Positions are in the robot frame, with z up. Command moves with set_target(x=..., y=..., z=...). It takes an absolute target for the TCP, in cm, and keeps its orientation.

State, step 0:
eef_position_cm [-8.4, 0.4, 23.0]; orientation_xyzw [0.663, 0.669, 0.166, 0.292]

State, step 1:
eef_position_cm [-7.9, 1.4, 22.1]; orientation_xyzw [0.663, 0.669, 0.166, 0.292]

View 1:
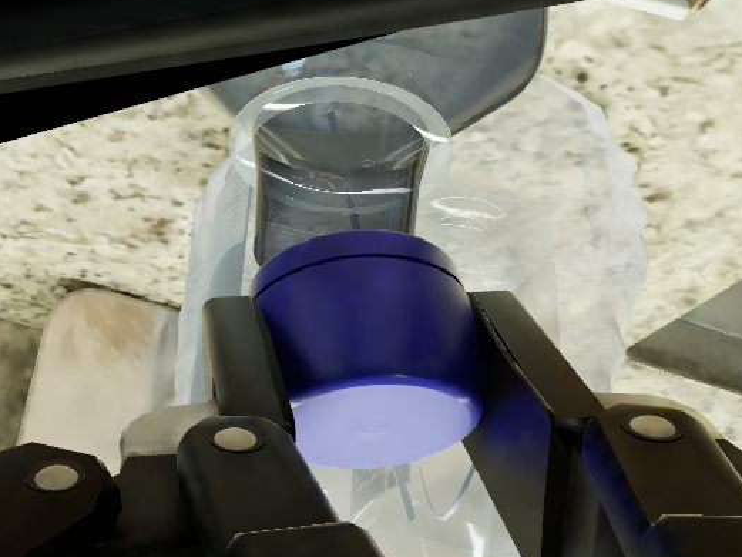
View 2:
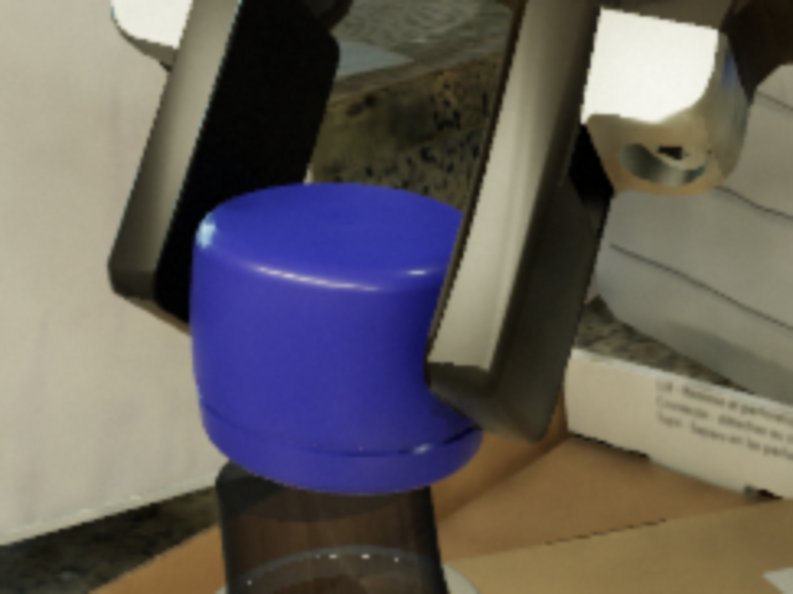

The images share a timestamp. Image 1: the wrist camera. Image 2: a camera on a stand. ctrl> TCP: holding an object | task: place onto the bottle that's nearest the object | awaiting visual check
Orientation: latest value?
[0.663, 0.669, 0.166, 0.292]

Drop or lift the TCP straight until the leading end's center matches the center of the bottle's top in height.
set_target(x=-7.9, y=1.4, z=21.6)

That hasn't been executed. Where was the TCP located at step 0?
[-8.4, 0.4, 23.0]
